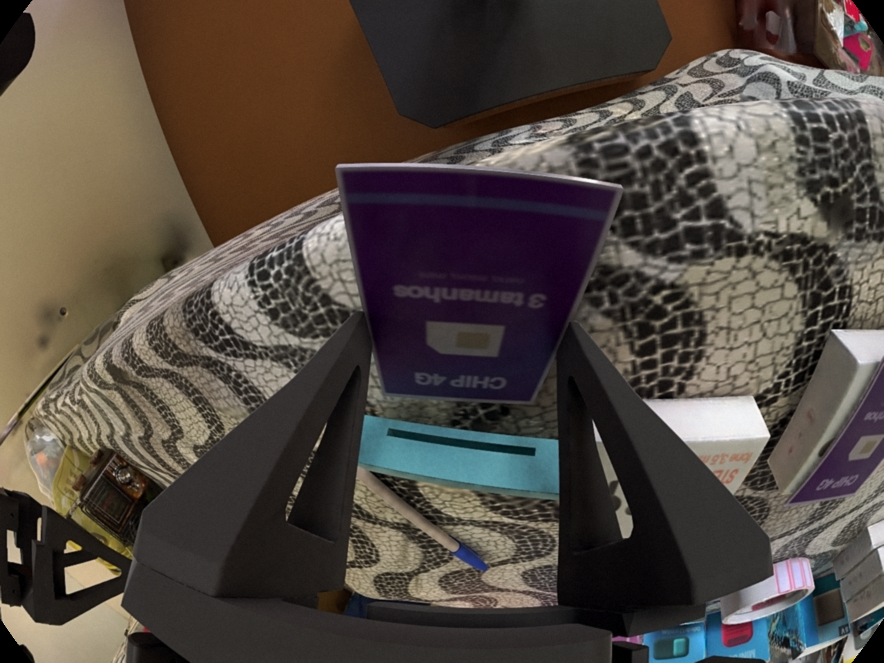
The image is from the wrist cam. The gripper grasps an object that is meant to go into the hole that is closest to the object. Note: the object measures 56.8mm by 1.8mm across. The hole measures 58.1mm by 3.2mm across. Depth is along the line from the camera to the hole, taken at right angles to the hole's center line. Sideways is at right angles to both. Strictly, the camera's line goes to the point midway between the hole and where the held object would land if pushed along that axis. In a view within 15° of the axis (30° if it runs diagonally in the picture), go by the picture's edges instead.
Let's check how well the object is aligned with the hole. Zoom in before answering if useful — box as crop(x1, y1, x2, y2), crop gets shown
crop(160, 100, 600, 540)
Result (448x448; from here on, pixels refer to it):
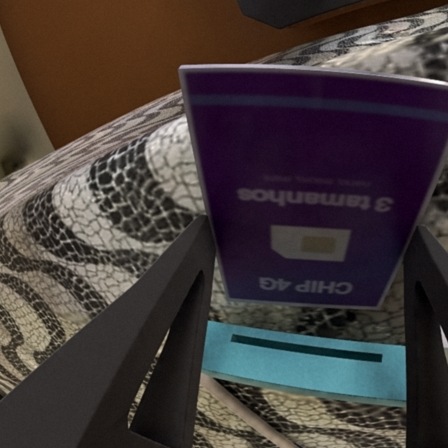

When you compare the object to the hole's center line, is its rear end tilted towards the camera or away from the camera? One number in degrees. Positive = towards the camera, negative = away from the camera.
-1

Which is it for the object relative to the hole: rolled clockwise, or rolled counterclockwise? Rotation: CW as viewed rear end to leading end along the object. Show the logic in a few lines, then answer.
Across its leading end, its midline runs from [227, 299] to [378, 307]
Matched to the hole, that would run from [230, 289] to [378, 317]
So it's rolled about 8° counterclockwise
=> counterclockwise

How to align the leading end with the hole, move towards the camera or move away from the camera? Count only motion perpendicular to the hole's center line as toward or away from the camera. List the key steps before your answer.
Leading end at [303, 304], hole at [303, 349]
Gap along the axis ≈ 6.4 mm
Pushed straight in, it lands at [306, 310]
Its miss has a component of 33.6 px away from the camera
Scale that way ≈ 2.48 px/mm
Offset = 33.6 / 2.48 = 13.5 mm
=> towards

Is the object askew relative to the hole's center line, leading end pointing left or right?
left
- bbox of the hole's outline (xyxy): [230, 333, 382, 362]
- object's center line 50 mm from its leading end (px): [313, 215]
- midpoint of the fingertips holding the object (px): [311, 233]
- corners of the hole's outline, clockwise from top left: [232, 333], [382, 354], [381, 362], [230, 341]
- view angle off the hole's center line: 16 deg
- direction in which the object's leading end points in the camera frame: [-0.02, 0.61, 0.79]
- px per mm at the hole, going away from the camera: 2.6
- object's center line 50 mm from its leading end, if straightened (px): [273, 234]
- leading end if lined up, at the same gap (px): [301, 344]
